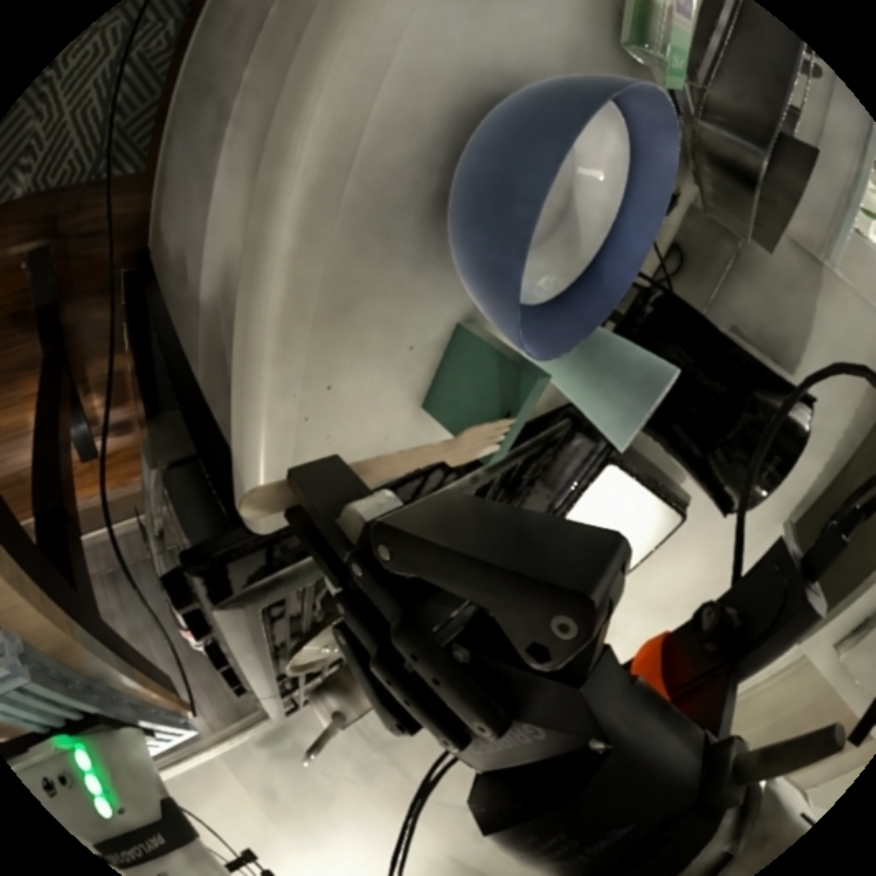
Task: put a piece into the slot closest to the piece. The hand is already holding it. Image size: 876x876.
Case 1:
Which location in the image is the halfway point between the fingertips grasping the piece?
[310, 486]
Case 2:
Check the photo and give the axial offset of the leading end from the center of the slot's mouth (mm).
1.8
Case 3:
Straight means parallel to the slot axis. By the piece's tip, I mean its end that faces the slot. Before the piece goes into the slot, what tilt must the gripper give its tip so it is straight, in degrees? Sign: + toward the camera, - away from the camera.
-2°
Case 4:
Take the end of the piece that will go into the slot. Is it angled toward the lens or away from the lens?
Toward the lens
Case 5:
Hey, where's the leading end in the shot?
[506, 433]
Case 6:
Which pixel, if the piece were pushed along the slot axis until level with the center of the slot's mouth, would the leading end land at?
[508, 432]
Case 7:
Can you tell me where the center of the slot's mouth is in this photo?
[499, 428]
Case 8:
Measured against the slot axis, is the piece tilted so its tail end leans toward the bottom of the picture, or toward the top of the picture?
Up
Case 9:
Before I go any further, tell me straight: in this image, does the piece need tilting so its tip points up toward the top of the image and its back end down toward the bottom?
Yes
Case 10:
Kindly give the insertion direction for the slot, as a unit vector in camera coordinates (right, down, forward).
[0.65, -0.22, 0.73]
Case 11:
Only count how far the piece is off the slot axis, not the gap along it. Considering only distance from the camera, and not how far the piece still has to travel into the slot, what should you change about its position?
Move it farther from the camera
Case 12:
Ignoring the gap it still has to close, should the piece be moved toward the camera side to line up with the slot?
No
